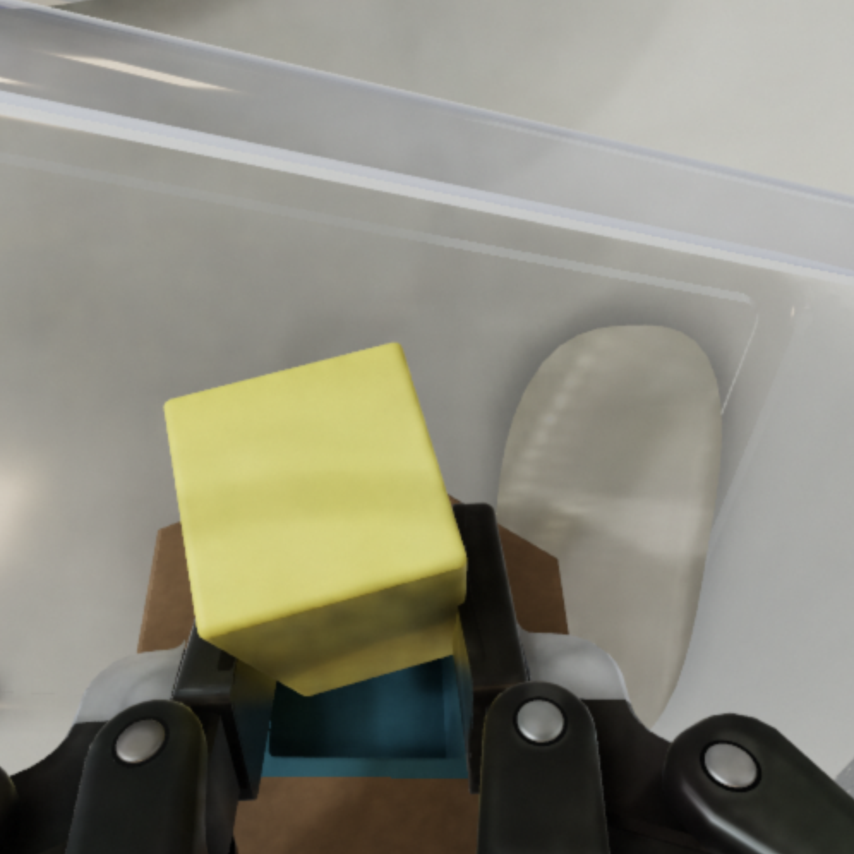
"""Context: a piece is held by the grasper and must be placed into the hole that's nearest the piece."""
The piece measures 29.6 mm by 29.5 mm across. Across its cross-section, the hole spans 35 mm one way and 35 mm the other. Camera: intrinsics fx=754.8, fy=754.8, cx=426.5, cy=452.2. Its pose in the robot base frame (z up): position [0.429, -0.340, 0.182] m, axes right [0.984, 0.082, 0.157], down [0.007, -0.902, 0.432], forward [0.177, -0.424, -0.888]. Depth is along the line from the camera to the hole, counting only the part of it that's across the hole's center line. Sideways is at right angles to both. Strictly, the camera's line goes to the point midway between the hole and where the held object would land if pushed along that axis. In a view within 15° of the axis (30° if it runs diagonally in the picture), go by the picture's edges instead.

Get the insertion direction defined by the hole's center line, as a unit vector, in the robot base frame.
[-0.09, -0.85, -0.52]
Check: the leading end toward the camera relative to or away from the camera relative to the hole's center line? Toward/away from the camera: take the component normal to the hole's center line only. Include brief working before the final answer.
Leading end at (365, 596), hole at (369, 659)
Gap along the axis ≈ 7.3 mm
Pushed straight in, it lands at (358, 610)
Its miss has a component of 38.2 px away from the camera
Scale that way ≈ 5.02 px/mm
Offset = 38.2 / 5.02 = 7.6 mm
Final answer: Away
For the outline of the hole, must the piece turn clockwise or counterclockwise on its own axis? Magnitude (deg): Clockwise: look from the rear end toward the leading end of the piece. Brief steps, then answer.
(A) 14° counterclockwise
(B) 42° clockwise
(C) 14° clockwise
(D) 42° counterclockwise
Across its leading end, its midline runs from (287, 617) to (441, 574)
Matched to the hole, that would run from (286, 598) to (444, 593)
So it's rolled about 14° counterclockwise
Final answer: C
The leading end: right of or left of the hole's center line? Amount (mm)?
6.0 mm left
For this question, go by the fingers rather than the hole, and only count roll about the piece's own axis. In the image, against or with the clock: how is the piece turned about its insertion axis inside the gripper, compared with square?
against the clock
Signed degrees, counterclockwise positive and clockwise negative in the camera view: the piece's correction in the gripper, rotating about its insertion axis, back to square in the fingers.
-13°
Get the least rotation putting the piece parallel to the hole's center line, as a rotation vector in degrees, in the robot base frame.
[-9, 9, -14]
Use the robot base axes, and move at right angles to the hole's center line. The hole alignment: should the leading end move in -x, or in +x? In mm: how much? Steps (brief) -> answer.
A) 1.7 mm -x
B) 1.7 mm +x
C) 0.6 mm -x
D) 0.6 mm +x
Move right ≈ 6.0 mm, along [0.88, -0.31, 0.36]
Move away from the camera ≈ -7.6 mm, along [0.47, 0.43, -0.77]
x: 6.0 × 0.88 + -7.6 × 0.47 = 1.7 mm
Final answer: B
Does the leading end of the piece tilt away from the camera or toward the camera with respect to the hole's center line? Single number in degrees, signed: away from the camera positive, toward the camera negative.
16
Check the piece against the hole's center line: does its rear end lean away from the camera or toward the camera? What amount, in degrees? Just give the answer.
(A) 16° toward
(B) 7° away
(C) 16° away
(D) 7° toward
A
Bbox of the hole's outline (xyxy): [267, 567, 465, 758]
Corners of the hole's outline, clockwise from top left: (281, 567), (454, 578), (465, 758), (267, 756)
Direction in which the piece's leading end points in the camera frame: [0.04, 0.40, 0.92]
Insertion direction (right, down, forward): [-0.24, 0.54, 0.81]
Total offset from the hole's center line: 9.7 mm
